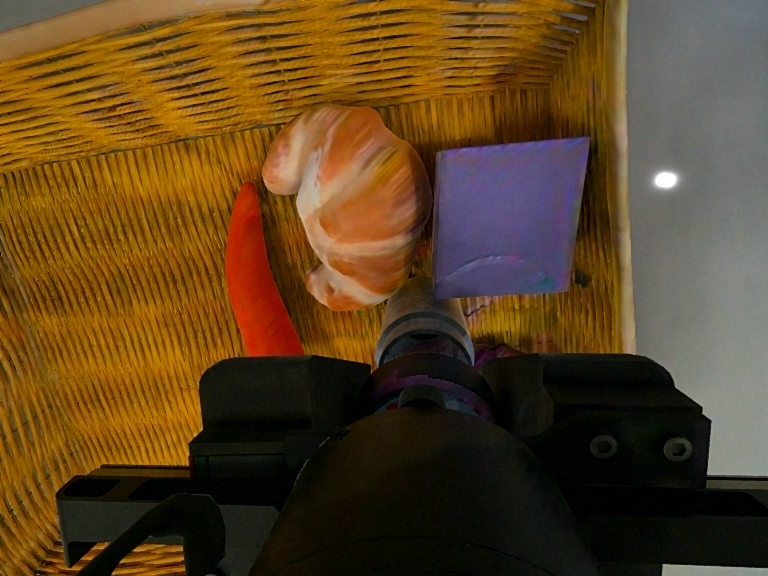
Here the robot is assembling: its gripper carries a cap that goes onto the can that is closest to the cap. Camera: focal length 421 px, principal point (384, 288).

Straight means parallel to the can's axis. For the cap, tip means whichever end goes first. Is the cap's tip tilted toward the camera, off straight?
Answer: Yes.
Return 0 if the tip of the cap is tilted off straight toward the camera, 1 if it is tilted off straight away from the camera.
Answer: 0
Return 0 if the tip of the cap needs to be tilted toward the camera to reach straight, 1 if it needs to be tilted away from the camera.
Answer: 1
